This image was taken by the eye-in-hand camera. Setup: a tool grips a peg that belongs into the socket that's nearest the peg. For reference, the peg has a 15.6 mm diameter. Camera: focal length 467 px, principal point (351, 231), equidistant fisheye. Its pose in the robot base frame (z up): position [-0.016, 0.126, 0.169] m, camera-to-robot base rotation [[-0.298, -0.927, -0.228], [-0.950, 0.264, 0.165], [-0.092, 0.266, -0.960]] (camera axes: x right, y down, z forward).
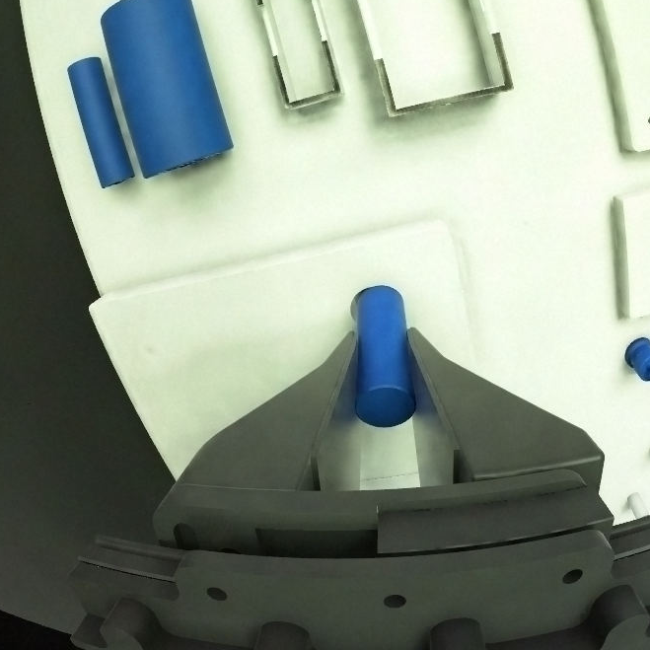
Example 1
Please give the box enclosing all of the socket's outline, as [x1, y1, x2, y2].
[350, 287, 399, 331]
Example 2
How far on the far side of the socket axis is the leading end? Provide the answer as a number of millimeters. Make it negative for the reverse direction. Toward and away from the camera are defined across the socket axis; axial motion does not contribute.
-4
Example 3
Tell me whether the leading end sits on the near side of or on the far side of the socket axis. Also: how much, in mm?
4 mm to the near side
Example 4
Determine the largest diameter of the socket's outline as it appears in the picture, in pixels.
50
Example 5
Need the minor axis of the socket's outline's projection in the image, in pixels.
44
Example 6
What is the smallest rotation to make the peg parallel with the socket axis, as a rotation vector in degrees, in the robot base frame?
[-1, 9, 0]
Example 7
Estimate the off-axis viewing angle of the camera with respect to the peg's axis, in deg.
33
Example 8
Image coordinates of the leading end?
(380, 304)
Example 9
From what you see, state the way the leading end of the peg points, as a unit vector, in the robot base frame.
[0.16, 0.02, -0.99]
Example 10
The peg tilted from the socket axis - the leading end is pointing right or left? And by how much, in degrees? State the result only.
4° left
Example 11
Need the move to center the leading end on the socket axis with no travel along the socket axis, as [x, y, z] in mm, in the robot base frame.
[-3.4, 3.1, 0.0]
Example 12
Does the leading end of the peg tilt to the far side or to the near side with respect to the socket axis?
near side
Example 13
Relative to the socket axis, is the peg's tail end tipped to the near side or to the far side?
far side
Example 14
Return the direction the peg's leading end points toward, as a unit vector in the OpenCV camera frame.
[0.03, -0.40, 0.92]
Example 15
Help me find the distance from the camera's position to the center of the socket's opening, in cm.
16.4 cm
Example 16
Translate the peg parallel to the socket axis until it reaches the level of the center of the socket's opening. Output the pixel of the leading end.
(381, 299)
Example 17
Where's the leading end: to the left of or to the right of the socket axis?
right
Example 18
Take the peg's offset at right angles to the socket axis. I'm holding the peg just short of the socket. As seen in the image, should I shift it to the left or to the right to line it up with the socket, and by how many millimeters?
To the left, 2 mm
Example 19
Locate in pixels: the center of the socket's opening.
(375, 310)
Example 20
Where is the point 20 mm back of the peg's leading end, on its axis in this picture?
(382, 339)
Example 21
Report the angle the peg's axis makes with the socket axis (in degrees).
9
